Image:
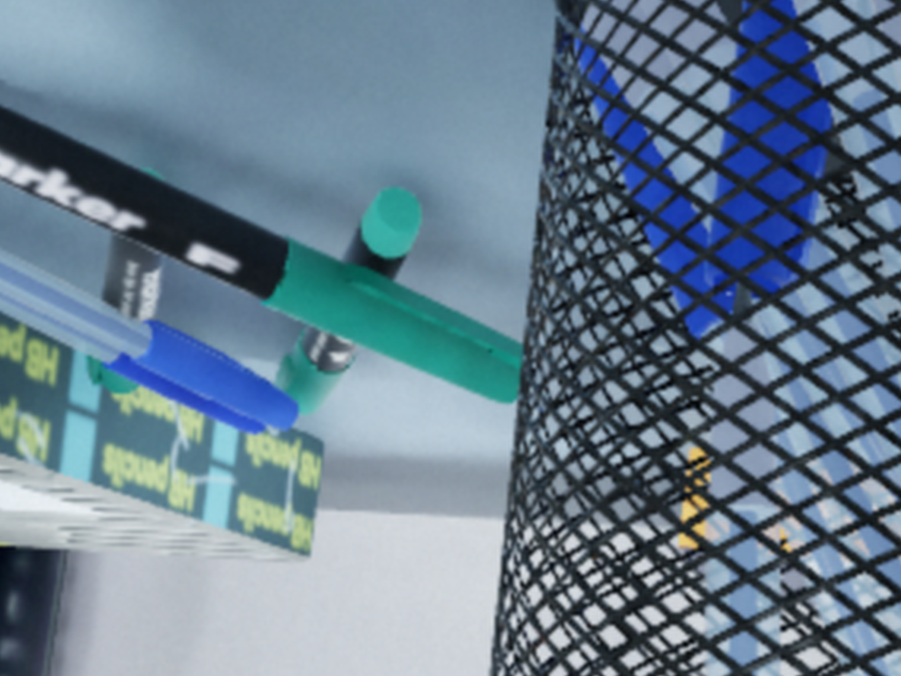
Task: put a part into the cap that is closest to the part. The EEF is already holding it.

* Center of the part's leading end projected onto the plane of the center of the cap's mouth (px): (745, 252)
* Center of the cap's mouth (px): (747, 285)
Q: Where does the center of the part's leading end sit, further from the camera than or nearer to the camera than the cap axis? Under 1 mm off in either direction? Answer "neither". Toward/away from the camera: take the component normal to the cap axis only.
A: Nearer
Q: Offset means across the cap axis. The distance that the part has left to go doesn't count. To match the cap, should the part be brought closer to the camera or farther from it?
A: Farther
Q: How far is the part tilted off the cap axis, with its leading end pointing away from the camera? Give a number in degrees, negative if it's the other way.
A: 4
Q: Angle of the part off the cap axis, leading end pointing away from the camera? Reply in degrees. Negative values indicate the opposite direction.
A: 4
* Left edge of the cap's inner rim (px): (712, 280)
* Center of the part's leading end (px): (743, 269)
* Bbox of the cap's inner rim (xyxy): [712, 272, 781, 298]
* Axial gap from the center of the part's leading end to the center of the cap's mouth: 1.7 mm
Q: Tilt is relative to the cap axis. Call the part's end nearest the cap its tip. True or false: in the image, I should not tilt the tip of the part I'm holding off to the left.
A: True
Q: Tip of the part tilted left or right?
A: Left
